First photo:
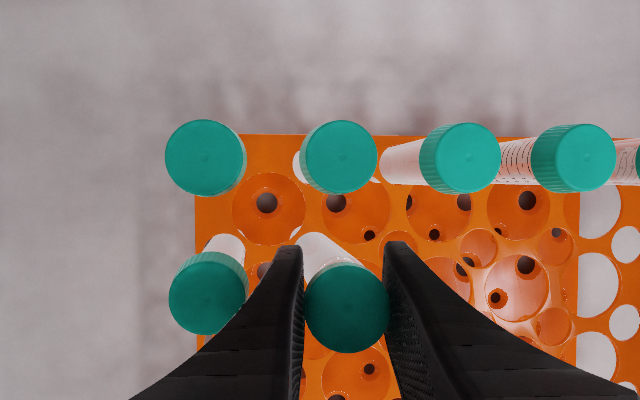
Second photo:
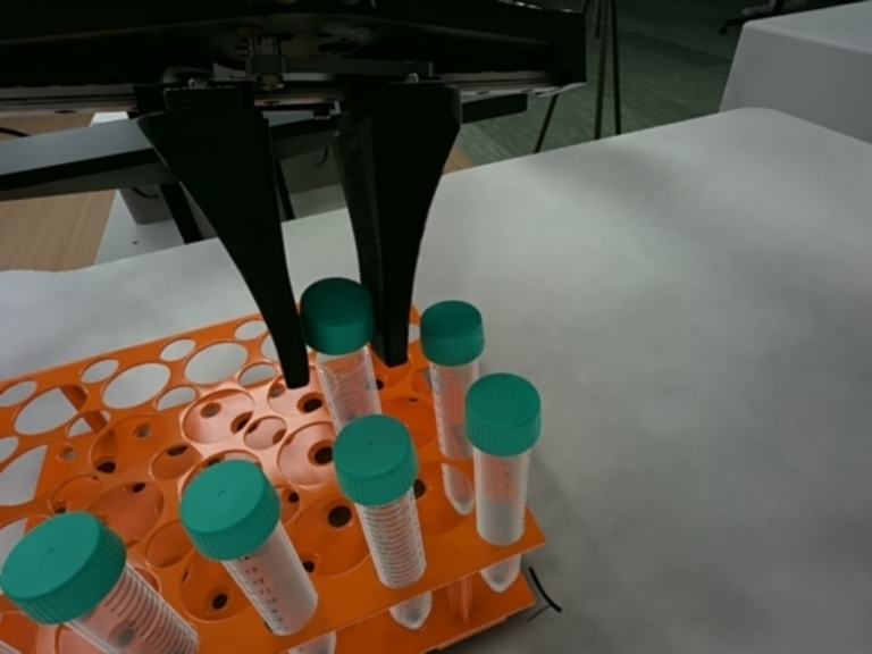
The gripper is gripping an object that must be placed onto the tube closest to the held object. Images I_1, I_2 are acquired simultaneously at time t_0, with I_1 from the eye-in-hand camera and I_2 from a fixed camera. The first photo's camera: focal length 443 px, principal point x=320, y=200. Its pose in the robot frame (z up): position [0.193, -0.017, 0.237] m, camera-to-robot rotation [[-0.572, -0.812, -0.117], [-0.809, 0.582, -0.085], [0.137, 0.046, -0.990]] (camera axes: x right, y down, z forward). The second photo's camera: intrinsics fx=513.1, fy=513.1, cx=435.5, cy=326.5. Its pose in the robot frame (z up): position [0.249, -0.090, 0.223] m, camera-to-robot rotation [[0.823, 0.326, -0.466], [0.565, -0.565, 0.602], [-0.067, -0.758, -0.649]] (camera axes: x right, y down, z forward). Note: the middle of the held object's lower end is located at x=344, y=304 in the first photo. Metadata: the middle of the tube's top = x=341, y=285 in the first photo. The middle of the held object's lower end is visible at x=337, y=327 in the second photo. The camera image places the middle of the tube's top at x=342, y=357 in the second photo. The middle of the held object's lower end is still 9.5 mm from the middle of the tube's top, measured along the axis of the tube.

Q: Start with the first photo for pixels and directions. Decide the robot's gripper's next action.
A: Tilt the object's tail end 8° right and 11° down in the image, pivoting on its leading end. Shift the object 1 mm right and 3 mm up in the image. Then push it straight on.
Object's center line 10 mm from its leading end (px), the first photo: x=347, y=308
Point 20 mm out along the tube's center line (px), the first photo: x=357, y=306
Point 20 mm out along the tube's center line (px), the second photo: x=328, y=304
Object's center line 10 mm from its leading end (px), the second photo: x=336, y=303
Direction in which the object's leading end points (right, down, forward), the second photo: [-0.12, 0.66, 0.74]
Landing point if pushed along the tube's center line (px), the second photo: x=343, y=351
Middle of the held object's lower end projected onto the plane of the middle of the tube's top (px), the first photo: x=338, y=294

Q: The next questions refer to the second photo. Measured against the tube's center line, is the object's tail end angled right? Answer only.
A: Yes
